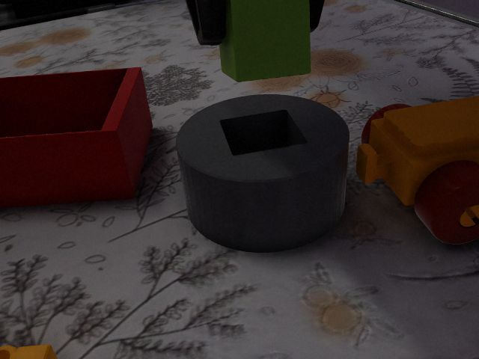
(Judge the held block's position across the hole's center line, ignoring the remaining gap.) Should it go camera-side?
No.
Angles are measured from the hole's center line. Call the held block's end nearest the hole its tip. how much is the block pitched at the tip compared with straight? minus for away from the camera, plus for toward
+14°
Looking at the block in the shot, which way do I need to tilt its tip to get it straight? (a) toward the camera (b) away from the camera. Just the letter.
b
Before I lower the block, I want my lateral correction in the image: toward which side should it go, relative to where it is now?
The left.
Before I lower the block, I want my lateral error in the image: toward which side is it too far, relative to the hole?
The right.
